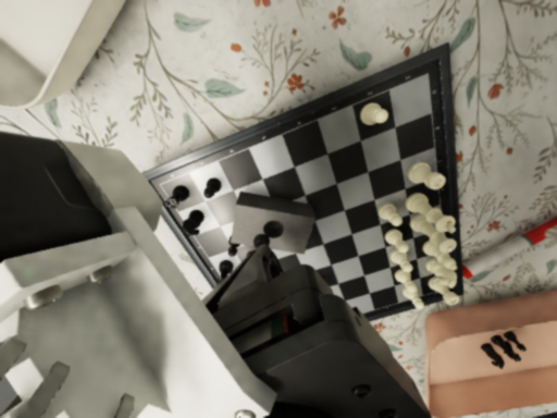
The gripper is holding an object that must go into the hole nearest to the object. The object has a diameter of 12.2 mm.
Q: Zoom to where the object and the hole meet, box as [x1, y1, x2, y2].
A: [220, 170, 330, 280]
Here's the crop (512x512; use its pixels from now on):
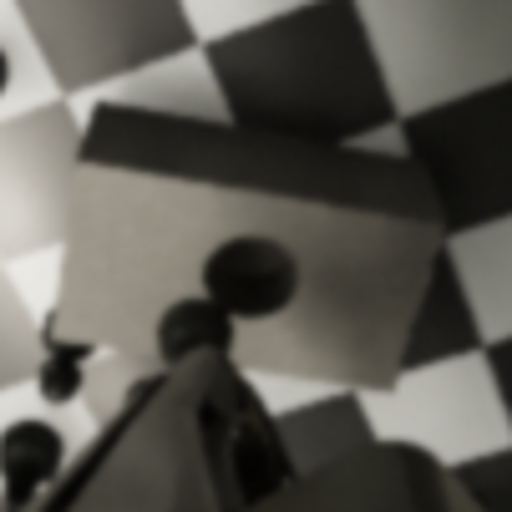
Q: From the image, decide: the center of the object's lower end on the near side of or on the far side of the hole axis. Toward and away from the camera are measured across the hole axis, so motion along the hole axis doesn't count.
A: Far side
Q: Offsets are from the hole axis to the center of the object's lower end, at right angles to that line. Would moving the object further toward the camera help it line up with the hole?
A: Yes
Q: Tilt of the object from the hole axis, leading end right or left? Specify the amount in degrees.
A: Hard to tell from this view: somewhere between 19 deg left and 13 deg right. A closer look or another angle would help.
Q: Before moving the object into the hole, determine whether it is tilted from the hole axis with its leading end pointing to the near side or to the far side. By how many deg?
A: Hard to tell from this view: probably between 21 deg to the near side and 12 deg to the far side. A closer look or another angle would help.
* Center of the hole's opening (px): (251, 278)
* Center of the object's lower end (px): (196, 328)
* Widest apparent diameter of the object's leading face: 75 px
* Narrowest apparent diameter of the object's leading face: 63 px
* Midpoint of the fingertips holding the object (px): (198, 390)
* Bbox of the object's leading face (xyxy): [158, 296, 233, 359]
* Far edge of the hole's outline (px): (249, 318)
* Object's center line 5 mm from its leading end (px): (194, 346)
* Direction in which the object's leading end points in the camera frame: [-0.02, -0.43, 0.90]
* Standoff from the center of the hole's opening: 12.3 mm
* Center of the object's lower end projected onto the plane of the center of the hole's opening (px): (198, 288)
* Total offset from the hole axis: 9.3 mm
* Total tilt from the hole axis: 1 deg
